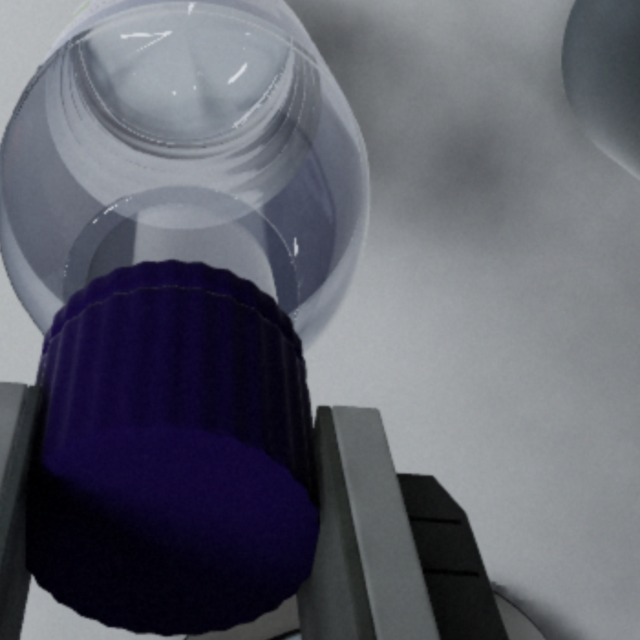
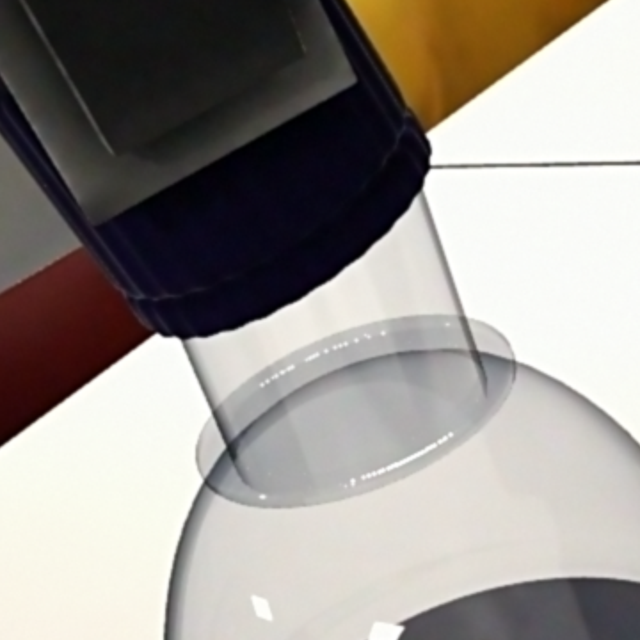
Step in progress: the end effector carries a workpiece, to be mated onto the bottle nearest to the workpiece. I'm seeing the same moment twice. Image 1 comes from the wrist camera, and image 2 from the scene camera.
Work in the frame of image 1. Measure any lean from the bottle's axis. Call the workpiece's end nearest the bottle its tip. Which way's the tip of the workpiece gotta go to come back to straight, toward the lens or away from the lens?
Away

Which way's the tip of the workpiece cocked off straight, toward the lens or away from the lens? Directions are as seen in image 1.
Toward

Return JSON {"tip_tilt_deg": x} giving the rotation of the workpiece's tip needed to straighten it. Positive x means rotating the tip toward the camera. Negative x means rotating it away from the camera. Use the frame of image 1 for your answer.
{"tip_tilt_deg": -13}

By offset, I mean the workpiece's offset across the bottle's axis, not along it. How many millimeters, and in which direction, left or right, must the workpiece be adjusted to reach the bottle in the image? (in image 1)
0.7 mm, right
